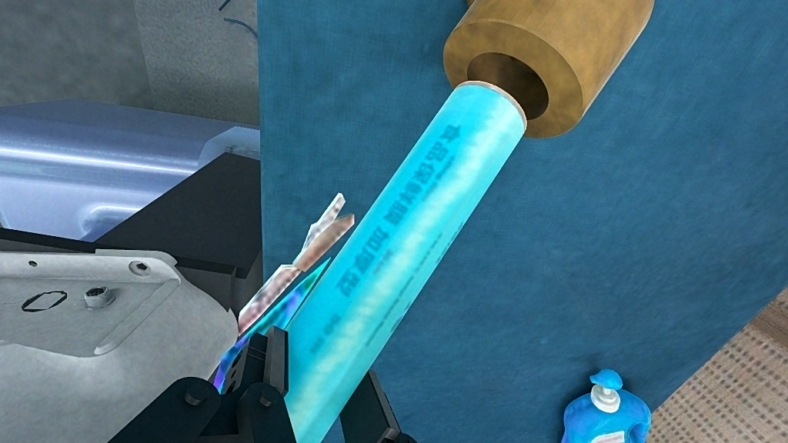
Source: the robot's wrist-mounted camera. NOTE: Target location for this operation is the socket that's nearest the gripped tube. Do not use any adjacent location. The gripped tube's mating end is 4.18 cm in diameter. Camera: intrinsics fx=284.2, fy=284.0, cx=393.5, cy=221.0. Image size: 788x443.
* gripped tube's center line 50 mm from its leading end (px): (435, 189)
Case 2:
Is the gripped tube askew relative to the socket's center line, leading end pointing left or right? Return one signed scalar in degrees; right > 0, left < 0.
-1
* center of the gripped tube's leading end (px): (488, 111)
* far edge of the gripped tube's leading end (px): (476, 129)
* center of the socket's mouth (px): (504, 89)
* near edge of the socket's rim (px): (524, 62)
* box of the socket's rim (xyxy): [467, 52, 548, 120]
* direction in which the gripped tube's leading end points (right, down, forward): [0.57, -0.82, 0.11]
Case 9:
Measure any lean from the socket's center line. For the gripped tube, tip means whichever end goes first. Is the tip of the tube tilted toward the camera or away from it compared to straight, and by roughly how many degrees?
Away from the camera, 4°
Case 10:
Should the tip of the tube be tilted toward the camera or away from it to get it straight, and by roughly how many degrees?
Toward the camera, 4°
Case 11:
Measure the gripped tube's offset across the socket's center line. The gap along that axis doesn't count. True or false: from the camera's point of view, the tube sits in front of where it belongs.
False
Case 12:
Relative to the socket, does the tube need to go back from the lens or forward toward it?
Forward toward the lens, 3.0 mm.
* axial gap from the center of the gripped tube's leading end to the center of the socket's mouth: 12.2 mm
